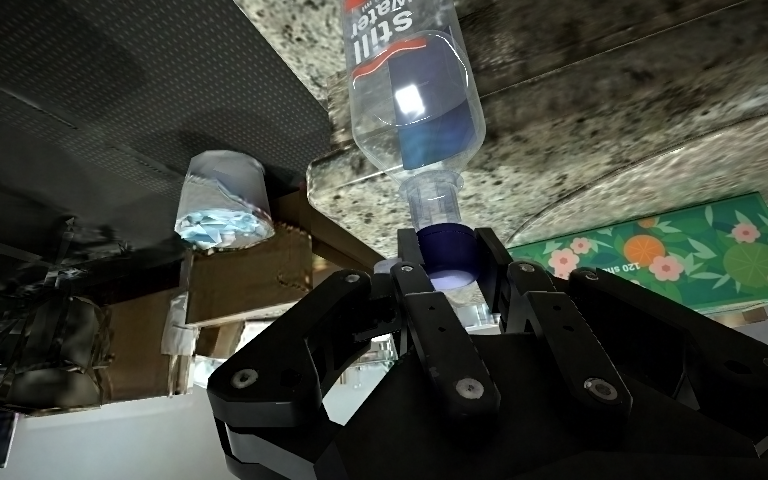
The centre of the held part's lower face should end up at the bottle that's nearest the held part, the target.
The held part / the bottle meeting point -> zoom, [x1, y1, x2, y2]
[370, 200, 510, 340]
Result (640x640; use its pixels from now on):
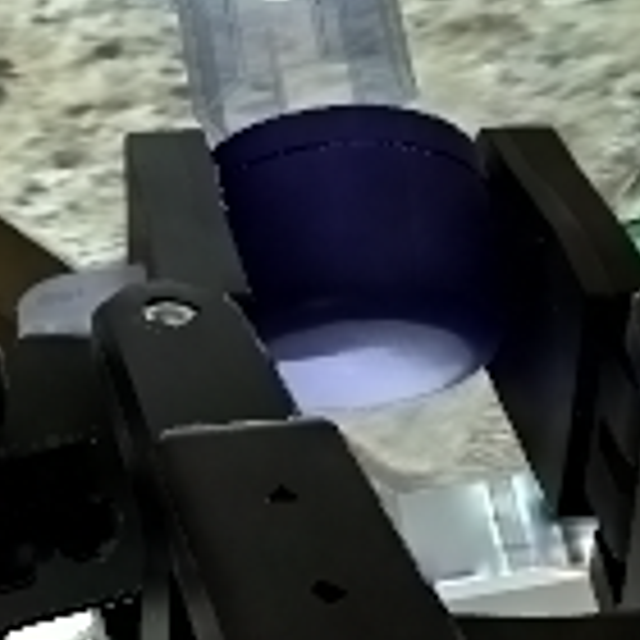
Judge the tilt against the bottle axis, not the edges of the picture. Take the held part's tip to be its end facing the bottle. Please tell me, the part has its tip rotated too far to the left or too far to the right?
Too far to the right.
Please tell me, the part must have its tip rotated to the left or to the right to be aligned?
To the left.
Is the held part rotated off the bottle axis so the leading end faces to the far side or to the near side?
far side
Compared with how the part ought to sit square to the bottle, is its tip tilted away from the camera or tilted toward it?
Away from the camera
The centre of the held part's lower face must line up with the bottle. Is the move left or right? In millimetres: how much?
left, 1.6 mm
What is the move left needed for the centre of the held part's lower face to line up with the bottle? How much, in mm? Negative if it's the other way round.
1.6
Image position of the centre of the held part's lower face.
(335, 177)
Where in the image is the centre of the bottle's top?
(306, 106)
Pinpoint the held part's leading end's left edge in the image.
(192, 193)
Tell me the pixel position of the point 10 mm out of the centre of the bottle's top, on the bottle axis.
(322, 194)
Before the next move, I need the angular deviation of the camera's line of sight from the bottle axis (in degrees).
66°
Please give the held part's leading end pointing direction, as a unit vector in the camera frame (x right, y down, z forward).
[-0.01, -0.88, 0.48]
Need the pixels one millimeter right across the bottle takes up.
9.7
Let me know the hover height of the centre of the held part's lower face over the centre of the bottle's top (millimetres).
9.4 mm
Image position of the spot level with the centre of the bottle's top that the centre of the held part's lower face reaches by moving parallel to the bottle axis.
(320, 94)
